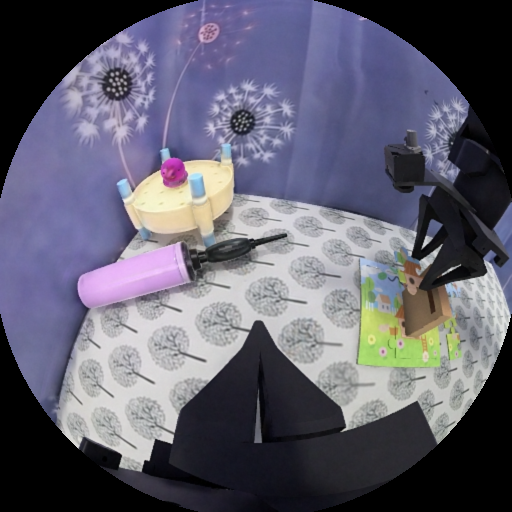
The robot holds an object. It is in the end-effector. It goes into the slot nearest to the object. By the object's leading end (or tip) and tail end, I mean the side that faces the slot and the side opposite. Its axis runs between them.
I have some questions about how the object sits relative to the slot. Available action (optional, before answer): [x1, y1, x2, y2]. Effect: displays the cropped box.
[350, 220, 470, 340]
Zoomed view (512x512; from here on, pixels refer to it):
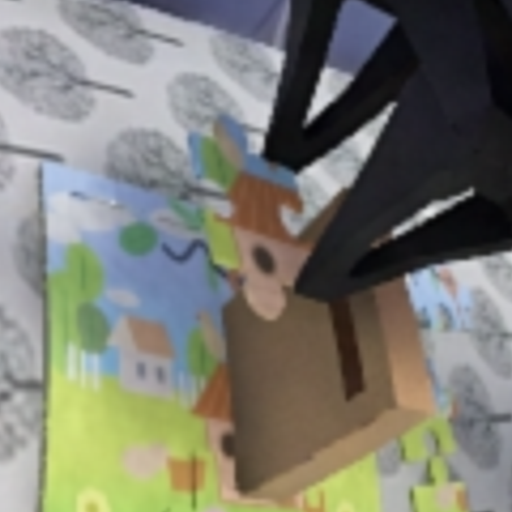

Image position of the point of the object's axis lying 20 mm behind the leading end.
[260, 211]

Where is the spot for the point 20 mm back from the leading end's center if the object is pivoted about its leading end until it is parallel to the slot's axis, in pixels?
[259, 212]

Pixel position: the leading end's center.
[307, 228]

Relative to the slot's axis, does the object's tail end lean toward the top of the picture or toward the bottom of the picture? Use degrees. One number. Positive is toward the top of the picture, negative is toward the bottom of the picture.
1

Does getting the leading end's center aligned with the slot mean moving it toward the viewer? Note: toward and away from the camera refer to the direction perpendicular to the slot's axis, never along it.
yes

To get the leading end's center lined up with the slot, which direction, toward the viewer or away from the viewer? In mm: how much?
14.5 mm toward

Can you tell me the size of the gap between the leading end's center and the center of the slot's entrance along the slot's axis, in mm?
10.4

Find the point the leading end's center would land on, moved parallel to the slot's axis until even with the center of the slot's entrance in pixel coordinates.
[330, 237]

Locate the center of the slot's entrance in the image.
[341, 316]

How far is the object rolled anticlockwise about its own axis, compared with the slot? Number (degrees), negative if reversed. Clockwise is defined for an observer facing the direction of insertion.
-1
